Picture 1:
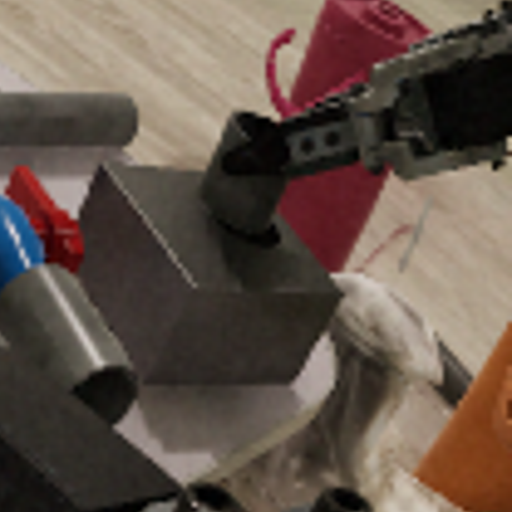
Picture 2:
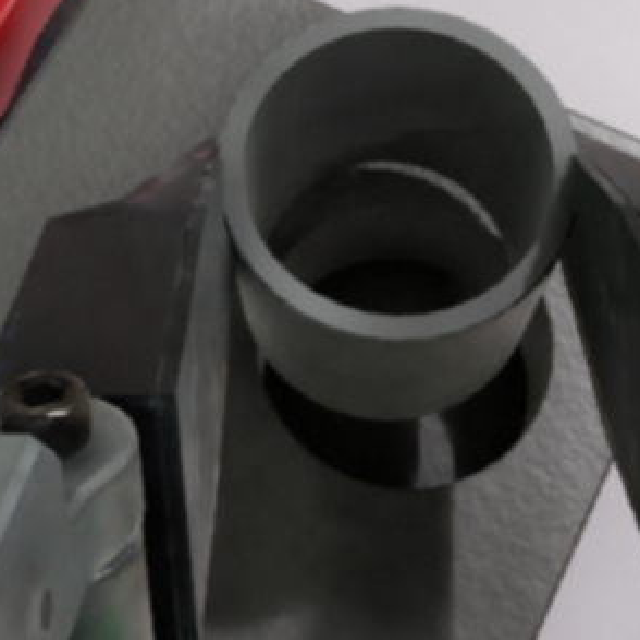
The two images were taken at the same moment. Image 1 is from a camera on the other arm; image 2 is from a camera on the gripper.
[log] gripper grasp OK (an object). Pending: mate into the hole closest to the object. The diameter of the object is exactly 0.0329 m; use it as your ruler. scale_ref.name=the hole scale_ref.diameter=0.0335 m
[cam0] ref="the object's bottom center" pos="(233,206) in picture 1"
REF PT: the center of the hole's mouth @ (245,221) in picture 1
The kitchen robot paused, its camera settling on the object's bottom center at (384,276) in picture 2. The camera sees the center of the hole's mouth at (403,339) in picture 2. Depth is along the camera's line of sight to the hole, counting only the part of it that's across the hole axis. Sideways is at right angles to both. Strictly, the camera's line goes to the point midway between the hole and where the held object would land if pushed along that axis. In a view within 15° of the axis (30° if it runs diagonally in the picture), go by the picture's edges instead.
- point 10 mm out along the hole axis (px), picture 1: (255,198)
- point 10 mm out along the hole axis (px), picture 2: (409,313)
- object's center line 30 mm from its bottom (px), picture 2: (395,178)
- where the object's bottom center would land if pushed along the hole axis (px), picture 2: (383,284)
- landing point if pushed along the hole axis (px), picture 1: (230,212)

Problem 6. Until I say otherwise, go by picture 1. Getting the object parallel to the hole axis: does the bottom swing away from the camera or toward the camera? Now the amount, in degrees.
toward, 1.2°

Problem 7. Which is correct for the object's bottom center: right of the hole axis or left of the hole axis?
left

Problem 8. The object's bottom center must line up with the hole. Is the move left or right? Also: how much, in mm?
right, 6.9 mm
